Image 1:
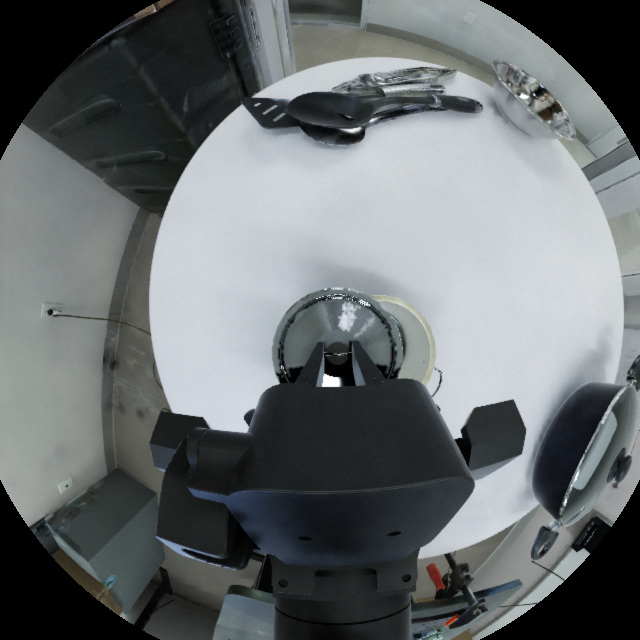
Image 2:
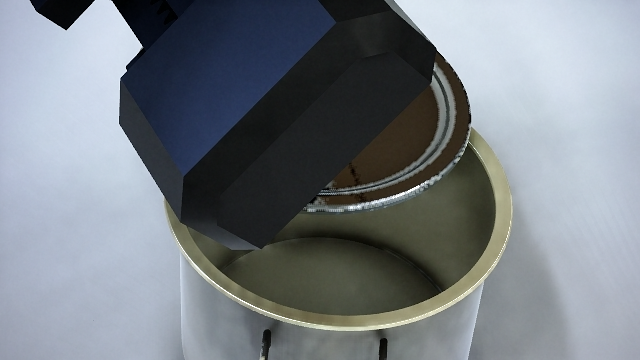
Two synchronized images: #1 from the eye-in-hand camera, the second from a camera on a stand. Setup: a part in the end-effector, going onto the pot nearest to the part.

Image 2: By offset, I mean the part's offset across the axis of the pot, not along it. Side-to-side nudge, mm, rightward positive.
12.7 mm
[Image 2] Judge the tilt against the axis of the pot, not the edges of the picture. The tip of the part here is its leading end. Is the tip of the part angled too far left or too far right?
Too far left
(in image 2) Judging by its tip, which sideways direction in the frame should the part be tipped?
Right
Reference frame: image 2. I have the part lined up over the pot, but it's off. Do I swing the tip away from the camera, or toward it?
Away from the camera.
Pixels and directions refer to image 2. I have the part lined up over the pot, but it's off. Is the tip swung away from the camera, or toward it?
Toward the camera.
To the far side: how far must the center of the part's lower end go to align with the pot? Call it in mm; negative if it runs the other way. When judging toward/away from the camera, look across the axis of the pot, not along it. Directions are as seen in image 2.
-31.5
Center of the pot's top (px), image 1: (379, 357)
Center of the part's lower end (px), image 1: (337, 353)
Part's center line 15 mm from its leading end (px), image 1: (338, 354)
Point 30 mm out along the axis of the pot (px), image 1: (389, 364)
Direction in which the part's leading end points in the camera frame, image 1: [0.05, 0.09, 0.99]
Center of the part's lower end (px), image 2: (301, 98)
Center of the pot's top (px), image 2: (338, 190)
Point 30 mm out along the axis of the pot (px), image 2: (346, 111)
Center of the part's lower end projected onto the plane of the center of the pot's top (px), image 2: (300, 110)
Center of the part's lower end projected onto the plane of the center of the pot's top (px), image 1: (337, 352)
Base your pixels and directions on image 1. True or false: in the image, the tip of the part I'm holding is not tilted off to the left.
True
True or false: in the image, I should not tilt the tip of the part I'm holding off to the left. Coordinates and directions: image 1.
False
